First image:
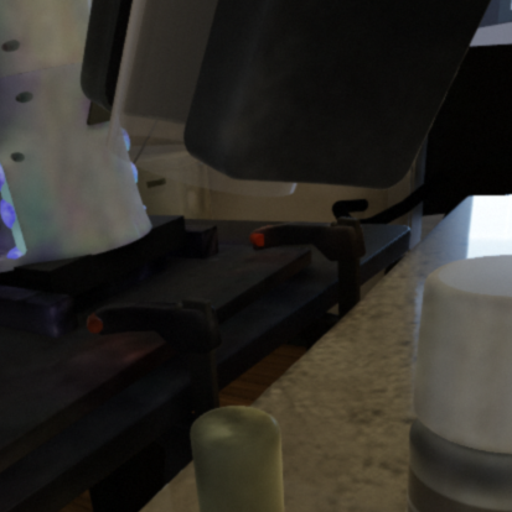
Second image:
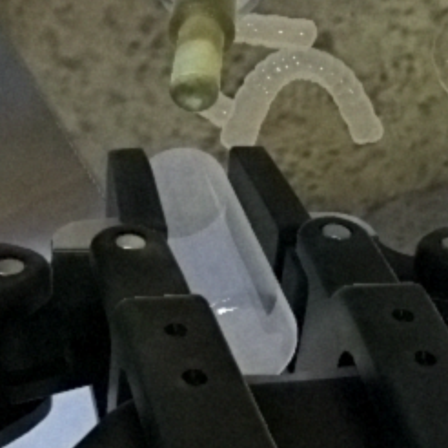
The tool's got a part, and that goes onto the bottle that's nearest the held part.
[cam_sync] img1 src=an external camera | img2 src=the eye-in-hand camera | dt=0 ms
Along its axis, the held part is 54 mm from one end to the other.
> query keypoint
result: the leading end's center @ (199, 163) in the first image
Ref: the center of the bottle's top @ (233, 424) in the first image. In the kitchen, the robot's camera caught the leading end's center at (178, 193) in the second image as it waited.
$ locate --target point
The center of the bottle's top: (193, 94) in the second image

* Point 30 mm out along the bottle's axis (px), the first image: (216, 200)
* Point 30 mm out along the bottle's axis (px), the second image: (181, 174)
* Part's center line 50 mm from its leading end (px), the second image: (231, 331)
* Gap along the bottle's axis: 34.4 mm
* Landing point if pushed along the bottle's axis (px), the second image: (193, 100)
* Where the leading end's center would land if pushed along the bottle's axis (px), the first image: (223, 428)

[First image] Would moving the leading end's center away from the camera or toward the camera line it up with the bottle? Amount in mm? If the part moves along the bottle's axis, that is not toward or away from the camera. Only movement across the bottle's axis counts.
Away, 0.9 mm

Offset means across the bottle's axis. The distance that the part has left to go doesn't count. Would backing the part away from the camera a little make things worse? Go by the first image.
No

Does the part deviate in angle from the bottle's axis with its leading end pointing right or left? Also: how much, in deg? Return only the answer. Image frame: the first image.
Left, 21 degrees

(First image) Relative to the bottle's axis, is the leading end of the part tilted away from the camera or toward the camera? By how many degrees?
Away, 5 degrees

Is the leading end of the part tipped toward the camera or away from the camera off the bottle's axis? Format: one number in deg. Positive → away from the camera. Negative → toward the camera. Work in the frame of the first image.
5
